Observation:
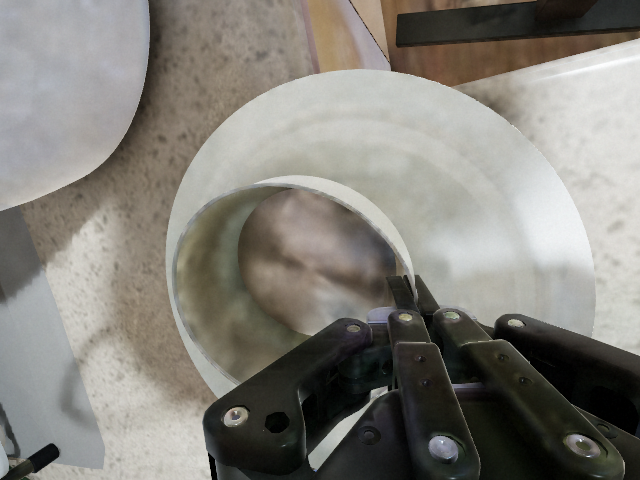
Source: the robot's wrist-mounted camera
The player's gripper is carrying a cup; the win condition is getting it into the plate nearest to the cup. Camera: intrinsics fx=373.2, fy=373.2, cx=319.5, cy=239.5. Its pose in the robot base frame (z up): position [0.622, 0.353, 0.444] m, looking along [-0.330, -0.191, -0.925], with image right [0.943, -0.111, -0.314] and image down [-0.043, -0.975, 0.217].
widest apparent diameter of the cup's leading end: 172 px
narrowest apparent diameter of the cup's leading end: 148 px
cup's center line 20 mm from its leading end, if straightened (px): (299, 279)

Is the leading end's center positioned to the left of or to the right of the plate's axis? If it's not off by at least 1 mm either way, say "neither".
left
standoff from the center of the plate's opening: 9 mm

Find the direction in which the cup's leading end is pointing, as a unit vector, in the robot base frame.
[-0.04, 0.16, -0.99]
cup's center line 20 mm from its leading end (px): (301, 285)
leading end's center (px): (313, 267)
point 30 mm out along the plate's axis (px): (326, 323)

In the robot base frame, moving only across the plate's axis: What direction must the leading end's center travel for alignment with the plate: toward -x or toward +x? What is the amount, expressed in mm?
11 mm +x
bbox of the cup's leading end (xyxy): [234, 183, 400, 339]

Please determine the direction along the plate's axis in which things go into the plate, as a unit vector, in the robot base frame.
[0.00, 0.00, -1.00]

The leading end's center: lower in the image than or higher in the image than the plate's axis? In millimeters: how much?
20 mm higher

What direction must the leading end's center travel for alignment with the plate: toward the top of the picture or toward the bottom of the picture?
down

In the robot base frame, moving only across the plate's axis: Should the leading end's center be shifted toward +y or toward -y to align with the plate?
-y
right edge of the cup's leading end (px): (400, 273)
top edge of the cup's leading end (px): (308, 183)

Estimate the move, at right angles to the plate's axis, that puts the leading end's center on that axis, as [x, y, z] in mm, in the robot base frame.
[11.4, -21.6, 0.0]

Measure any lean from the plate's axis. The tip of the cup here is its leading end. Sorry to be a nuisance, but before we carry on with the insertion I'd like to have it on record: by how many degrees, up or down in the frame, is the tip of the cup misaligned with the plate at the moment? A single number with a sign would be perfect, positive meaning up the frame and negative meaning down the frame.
+9°

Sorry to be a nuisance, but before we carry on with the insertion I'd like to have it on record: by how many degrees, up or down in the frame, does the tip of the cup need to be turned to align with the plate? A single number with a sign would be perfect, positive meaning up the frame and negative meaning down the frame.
-9°
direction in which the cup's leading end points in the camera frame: [0.26, -0.37, 0.89]
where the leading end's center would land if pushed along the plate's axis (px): (318, 262)
